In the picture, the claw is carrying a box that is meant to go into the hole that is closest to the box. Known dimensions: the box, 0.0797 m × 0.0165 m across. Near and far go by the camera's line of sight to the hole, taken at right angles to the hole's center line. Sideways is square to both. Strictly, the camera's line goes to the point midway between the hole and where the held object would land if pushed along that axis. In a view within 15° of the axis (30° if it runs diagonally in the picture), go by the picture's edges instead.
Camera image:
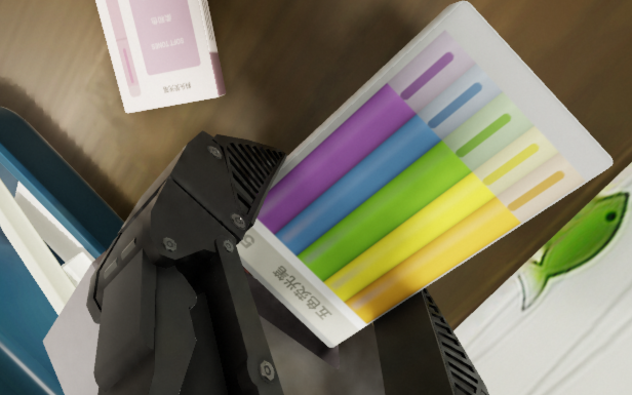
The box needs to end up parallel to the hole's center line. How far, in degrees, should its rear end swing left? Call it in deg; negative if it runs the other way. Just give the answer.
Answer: 10
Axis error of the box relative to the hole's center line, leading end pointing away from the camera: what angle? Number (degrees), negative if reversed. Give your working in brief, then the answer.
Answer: If it were straight, the box would be seen about 59° from end-on
It's seen about 59° from end-on
Its rear end leans 59 - 59 = 0°
Answer: 0
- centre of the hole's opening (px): (267, 303)
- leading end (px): (272, 284)
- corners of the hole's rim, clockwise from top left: (203, 241), (337, 337), (339, 372), (188, 264)
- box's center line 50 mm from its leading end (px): (351, 222)
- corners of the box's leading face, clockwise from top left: (218, 220), (330, 327), (329, 351), (208, 236)
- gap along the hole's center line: 9.3 mm
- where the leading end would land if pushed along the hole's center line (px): (261, 297)
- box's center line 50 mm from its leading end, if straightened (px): (337, 208)
